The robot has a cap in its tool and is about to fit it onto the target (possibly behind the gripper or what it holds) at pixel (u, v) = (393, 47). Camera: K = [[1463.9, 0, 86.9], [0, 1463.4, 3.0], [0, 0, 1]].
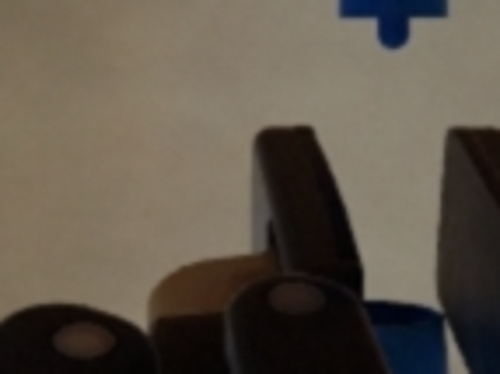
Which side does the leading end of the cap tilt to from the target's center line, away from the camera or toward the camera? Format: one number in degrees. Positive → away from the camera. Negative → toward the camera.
0

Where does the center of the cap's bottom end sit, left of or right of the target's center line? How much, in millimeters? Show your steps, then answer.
Leading end at [378, 312], target at [393, 47]
Gap along the axis ≈ 29.6 mm
Pushed straight on, it lands at [376, 48]
Its miss has a component of 17.4 px left
Scale that way ≈ 9.01 px/mm
Offset = 17.4 / 9.01 = 1.9 mm
Answer: left, 1.9 mm
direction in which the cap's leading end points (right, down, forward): [-0.01, -1.00, 0.00]
